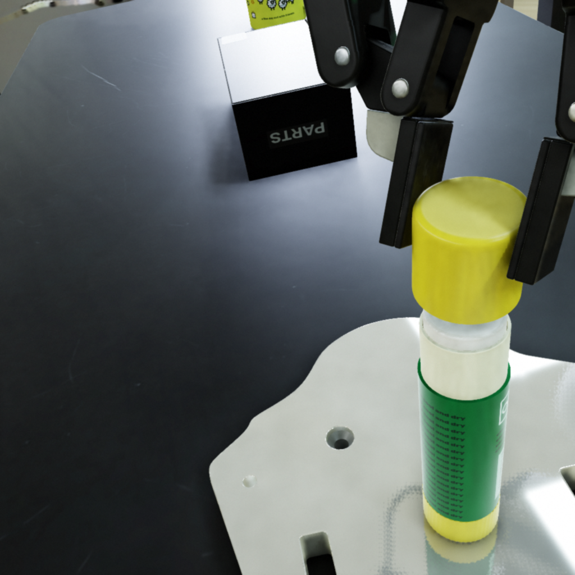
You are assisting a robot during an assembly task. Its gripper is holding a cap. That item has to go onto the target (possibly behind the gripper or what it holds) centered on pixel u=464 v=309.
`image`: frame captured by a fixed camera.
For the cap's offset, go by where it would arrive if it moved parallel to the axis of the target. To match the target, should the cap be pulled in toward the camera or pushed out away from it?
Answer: Pulled in
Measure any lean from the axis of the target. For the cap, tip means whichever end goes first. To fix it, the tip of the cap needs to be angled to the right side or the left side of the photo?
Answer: It needs to be angled to the right side.
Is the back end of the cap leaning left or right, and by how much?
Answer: Right, 2°
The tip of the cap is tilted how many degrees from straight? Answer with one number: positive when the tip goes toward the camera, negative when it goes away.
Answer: -4°
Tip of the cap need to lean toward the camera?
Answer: Yes
